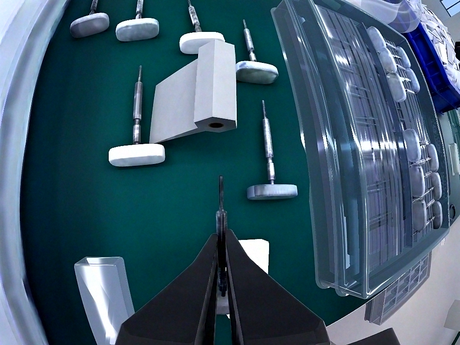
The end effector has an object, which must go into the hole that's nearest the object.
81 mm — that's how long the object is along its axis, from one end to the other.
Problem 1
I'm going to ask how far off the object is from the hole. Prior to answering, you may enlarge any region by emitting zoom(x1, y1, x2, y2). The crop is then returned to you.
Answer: zoom(130, 100, 300, 270)
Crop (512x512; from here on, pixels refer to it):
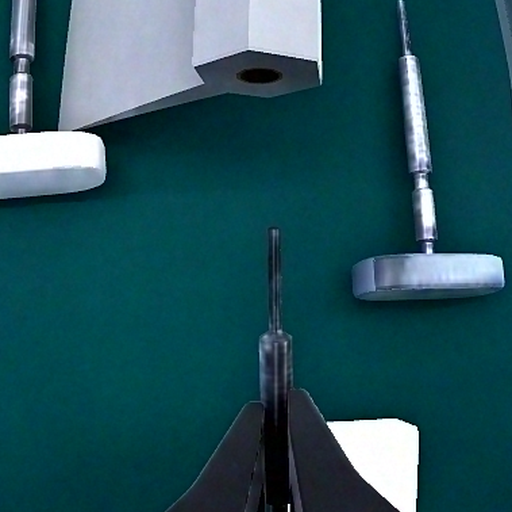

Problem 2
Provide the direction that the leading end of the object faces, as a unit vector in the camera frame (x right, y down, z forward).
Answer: [-0.01, -1.00, -0.10]

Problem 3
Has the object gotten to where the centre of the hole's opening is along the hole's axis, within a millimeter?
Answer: no

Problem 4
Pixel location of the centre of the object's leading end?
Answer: (273, 226)

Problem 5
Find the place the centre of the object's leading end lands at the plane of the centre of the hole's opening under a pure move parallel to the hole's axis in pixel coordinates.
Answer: (274, 82)

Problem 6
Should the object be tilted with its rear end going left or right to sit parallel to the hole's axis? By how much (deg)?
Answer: left, 1 deg

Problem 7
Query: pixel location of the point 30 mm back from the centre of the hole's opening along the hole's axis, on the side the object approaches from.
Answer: (258, 254)

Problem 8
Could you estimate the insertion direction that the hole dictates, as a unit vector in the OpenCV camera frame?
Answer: [-0.01, -0.99, 0.14]

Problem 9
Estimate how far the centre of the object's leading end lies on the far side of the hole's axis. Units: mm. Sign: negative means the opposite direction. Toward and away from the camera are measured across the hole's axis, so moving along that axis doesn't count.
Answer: +2.8

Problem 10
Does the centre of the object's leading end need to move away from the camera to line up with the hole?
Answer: no

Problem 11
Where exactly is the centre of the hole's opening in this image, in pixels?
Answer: (259, 76)

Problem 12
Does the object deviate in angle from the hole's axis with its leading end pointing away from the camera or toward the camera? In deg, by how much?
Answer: toward, 13 deg

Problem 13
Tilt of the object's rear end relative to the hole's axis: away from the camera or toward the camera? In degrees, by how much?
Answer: away, 13 deg

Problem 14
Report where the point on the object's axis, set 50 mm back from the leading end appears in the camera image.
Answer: (278, 495)
